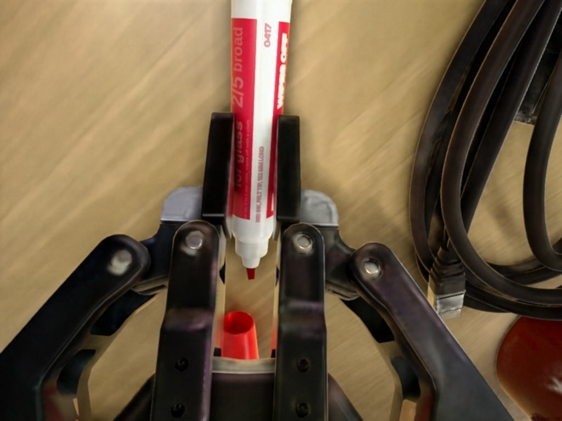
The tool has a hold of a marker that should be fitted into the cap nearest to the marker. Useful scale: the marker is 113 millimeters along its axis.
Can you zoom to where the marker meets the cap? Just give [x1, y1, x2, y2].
[140, 190, 330, 380]
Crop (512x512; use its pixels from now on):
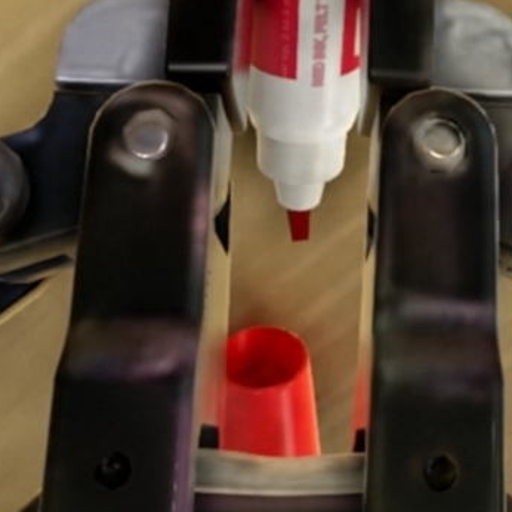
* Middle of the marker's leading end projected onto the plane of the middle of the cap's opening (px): [303, 355]
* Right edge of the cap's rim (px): [303, 354]

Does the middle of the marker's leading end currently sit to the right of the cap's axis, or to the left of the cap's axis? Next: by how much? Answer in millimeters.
Right, 6.8 mm

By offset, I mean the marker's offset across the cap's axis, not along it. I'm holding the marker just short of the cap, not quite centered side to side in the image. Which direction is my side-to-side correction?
Leftward.
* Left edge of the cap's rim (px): [218, 361]

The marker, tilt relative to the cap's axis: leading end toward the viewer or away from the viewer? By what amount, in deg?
Away, 1°

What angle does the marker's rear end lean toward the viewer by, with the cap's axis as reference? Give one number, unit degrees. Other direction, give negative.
1
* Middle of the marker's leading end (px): [298, 236]
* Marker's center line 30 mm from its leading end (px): [305, 62]
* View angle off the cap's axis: 48°
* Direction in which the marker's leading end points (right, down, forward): [-0.07, 0.90, 0.43]
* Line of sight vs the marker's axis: 54°
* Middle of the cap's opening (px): [261, 357]
